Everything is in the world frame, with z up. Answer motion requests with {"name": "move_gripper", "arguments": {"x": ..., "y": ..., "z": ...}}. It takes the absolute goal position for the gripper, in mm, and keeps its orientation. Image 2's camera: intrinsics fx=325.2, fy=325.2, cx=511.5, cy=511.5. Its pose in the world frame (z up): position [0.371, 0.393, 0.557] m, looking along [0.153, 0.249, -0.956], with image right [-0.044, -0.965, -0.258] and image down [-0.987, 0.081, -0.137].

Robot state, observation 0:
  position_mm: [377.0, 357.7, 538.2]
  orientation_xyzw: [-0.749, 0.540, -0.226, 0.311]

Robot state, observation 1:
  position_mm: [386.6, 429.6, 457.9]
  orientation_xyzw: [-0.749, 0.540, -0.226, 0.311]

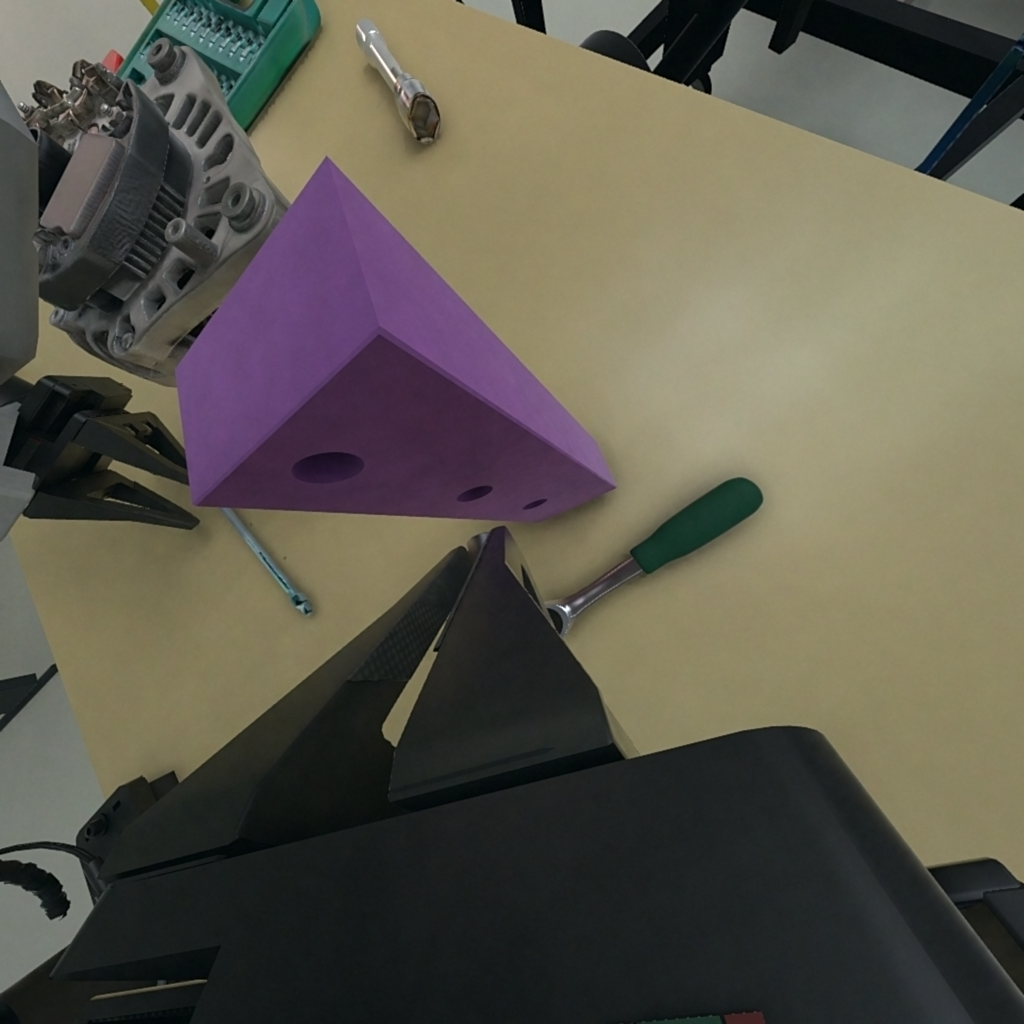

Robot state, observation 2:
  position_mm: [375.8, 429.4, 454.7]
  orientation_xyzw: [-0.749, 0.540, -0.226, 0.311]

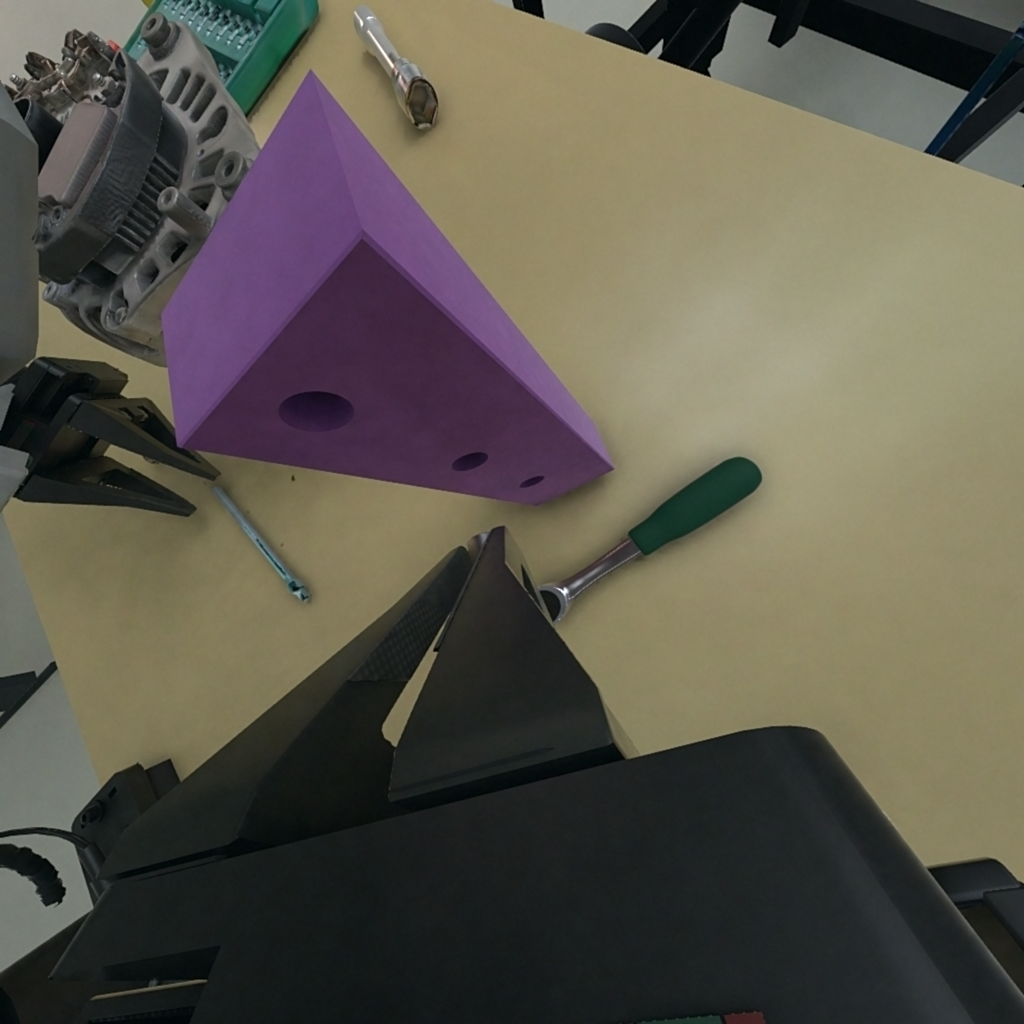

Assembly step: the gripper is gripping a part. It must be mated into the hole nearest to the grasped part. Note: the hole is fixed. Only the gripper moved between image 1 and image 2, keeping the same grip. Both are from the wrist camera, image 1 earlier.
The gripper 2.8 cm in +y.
{"name": "move_gripper", "arguments": {"x": 375.8, "y": 457.4, "z": 454.7}}
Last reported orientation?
[-0.749, 0.540, -0.226, 0.311]
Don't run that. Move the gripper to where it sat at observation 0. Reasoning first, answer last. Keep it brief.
Now at [375.8, 429.4, 454.7]
Move by [1.2, -71.7, 83.5]
x: 375.8 + 1.2 = 377.0
y: 429.4 - 71.7 = 357.7
z: 454.7 + 83.5 = 538.2
Answer: {"name": "move_gripper", "arguments": {"x": 377.0, "y": 357.7, "z": 538.2}}
